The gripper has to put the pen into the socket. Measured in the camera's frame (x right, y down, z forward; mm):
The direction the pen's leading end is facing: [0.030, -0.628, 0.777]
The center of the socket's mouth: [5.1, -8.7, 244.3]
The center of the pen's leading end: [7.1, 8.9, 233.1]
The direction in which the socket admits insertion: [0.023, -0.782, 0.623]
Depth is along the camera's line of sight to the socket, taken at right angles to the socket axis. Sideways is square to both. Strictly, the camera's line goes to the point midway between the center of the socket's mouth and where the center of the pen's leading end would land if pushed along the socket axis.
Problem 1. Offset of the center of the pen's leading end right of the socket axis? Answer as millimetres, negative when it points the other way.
2.5
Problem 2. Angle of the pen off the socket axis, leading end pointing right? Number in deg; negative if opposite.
0
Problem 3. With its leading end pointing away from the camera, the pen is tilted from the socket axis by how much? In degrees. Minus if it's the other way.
13
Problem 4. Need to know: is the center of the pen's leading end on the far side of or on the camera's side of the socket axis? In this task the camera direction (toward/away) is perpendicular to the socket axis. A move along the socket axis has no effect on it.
Far side
